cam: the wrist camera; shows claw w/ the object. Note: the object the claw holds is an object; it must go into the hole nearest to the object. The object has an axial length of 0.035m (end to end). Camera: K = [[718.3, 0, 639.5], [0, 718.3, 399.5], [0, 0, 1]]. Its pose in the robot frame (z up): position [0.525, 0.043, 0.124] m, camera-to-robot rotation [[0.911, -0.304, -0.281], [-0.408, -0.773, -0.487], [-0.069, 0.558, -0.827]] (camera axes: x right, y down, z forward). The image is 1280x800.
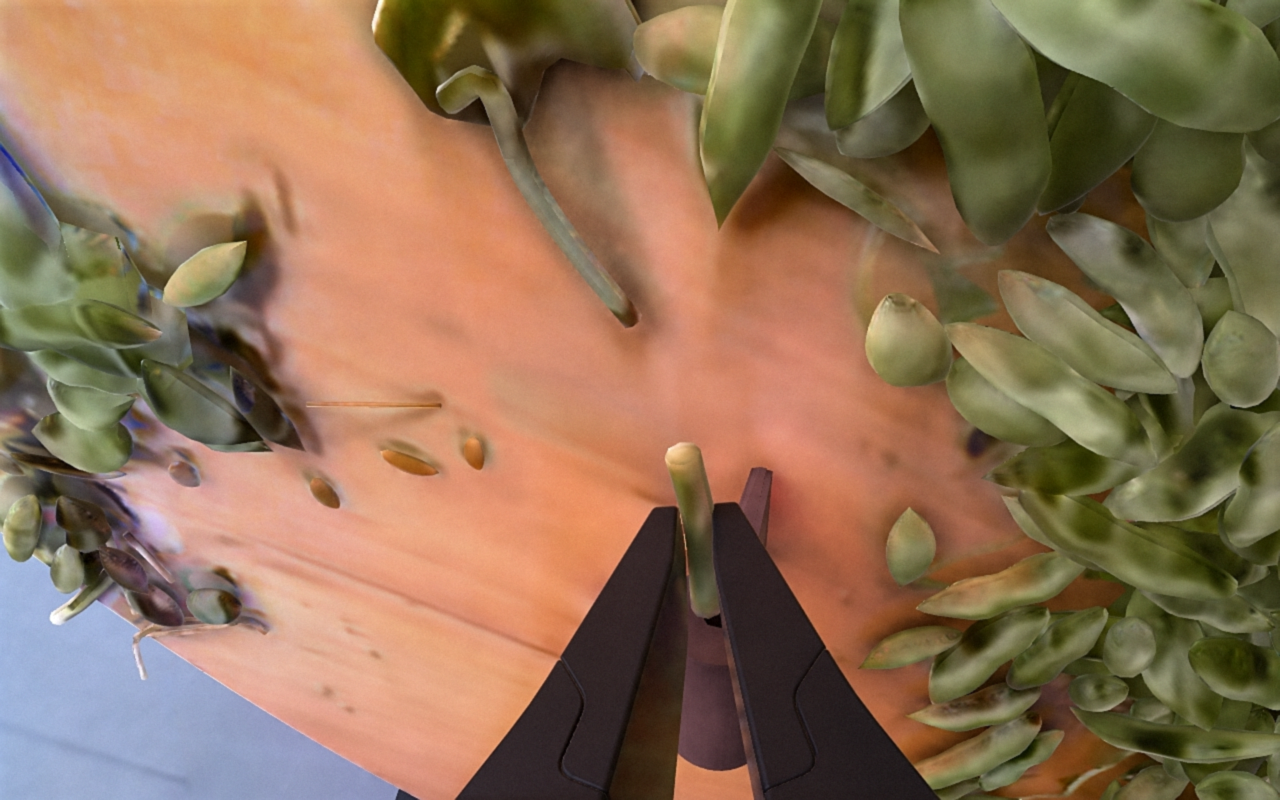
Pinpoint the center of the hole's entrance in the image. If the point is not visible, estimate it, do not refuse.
x=720, y=613
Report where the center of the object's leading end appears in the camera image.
x=706, y=607
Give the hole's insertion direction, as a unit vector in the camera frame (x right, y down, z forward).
[0.04, 0.83, 0.56]
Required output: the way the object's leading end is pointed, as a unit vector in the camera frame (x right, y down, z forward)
[0.15, 0.82, 0.55]
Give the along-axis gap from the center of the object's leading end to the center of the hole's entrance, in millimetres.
6.6
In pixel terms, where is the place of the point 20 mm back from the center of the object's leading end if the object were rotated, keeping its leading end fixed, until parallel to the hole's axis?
x=708, y=522
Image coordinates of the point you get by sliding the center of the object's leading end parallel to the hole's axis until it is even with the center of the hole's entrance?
x=706, y=631
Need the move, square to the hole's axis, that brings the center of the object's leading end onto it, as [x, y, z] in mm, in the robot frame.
[2.4, -1.0, -4.0]
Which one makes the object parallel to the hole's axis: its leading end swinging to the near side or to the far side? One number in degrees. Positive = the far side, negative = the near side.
-1
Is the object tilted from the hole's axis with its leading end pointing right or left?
right
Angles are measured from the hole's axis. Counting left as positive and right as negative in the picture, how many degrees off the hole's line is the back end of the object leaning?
7°
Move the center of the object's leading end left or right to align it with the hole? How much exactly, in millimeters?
2.4 mm right
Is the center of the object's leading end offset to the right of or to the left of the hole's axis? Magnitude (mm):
2.4 mm left
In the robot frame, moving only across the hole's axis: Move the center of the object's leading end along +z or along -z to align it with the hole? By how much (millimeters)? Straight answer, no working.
4.0 mm -z
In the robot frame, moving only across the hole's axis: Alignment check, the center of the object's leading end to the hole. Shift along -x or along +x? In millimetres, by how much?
2.4 mm +x
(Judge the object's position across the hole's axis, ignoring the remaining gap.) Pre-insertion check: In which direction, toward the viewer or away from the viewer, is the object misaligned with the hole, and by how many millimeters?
Toward the viewer, 4.1 mm
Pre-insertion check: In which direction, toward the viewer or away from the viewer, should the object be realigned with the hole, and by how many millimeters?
Away from the viewer, 4.1 mm
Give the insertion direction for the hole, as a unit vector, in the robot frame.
[-0.37, -0.93, 0.00]
